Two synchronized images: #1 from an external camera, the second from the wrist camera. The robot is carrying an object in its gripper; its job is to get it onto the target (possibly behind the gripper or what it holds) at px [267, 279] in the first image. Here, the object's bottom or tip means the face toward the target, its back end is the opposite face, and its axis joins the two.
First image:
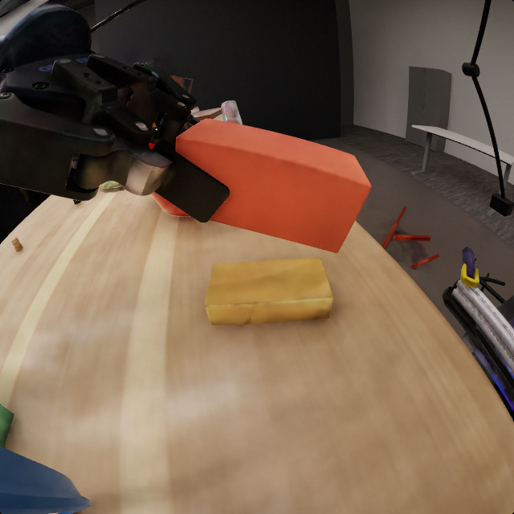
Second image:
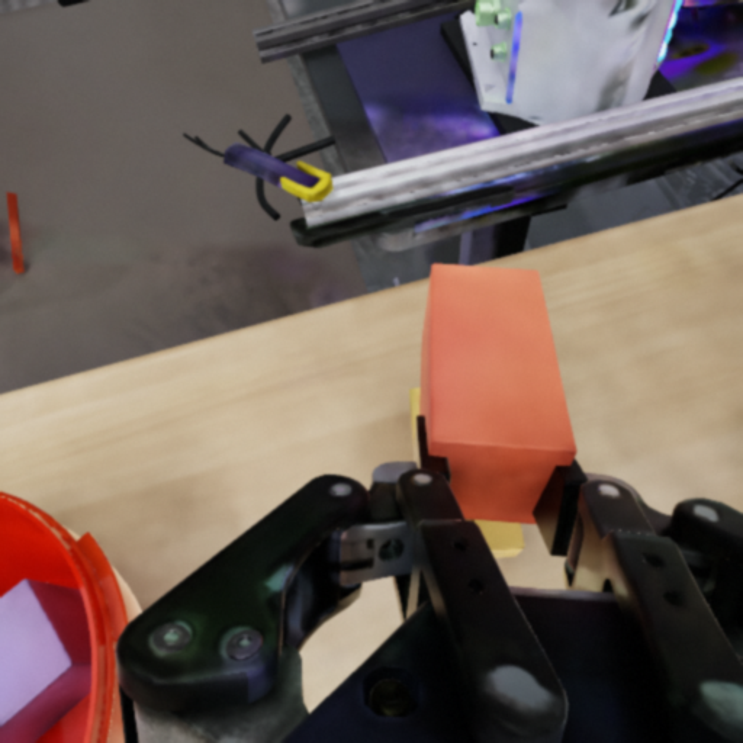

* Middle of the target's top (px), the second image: (462, 461)
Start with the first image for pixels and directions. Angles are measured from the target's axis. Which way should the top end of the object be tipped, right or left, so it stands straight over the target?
It should be tipped left.
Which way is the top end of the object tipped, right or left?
It's tipped right.
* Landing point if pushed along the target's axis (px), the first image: (266, 279)
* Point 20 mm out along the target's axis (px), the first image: (265, 252)
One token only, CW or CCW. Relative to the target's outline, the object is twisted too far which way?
CW
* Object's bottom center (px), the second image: (473, 420)
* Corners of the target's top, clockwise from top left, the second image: (407, 386), (494, 378), (526, 548), (426, 556)
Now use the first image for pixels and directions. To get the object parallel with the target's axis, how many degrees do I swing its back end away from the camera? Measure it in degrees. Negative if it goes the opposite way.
7
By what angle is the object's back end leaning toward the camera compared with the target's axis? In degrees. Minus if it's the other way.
7
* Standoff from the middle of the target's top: 45.2 mm
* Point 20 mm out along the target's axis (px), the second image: (466, 444)
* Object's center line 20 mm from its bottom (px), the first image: (269, 175)
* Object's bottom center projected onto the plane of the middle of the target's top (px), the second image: (462, 462)
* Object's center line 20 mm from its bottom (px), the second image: (482, 380)
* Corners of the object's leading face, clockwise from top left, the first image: (199, 179), (330, 212), (337, 254), (172, 213)
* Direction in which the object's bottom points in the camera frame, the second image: [-0.02, 0.70, 0.72]
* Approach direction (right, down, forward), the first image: [0.09, 0.79, 0.60]
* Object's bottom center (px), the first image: (260, 211)
